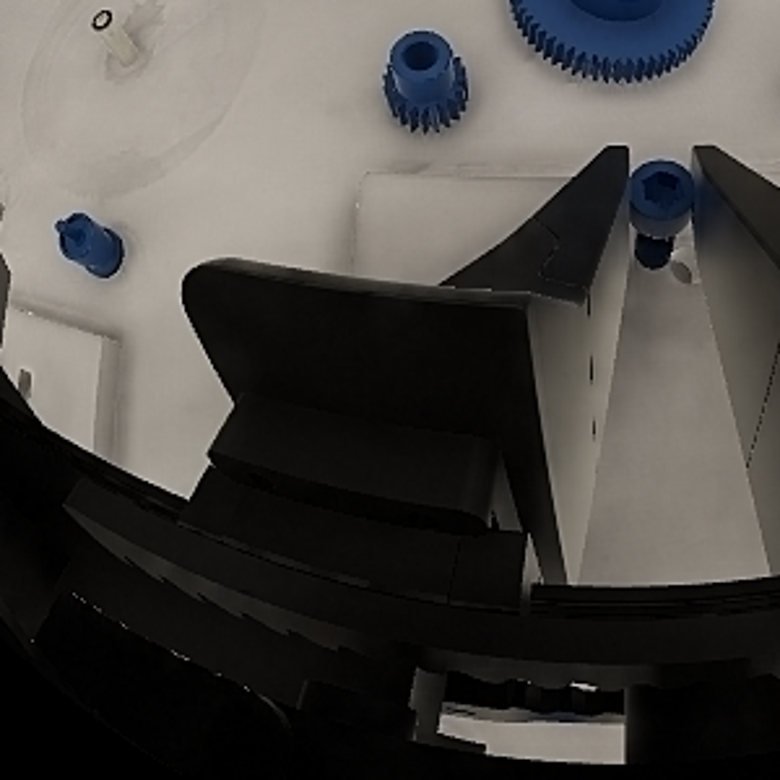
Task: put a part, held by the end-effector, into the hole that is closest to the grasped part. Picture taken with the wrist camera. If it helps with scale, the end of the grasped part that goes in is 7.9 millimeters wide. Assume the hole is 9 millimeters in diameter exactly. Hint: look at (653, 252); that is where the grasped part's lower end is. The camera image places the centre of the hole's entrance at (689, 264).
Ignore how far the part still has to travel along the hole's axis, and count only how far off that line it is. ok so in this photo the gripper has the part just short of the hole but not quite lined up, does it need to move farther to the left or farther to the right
farther to the right
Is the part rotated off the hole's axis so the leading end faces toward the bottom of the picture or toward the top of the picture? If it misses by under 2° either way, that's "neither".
Down
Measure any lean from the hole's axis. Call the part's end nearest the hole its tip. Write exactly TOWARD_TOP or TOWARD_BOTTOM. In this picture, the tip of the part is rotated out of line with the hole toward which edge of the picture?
TOWARD_BOTTOM
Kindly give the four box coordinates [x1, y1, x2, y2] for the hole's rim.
[670, 245, 709, 283]
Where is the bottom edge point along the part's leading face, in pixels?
(653, 269)
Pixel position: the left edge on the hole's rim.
(670, 264)
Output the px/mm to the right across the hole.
4.3
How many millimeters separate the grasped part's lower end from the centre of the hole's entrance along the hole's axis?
5.8 mm
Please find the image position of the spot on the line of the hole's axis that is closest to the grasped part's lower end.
(697, 257)
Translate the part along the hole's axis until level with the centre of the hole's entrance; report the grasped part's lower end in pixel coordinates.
(647, 259)
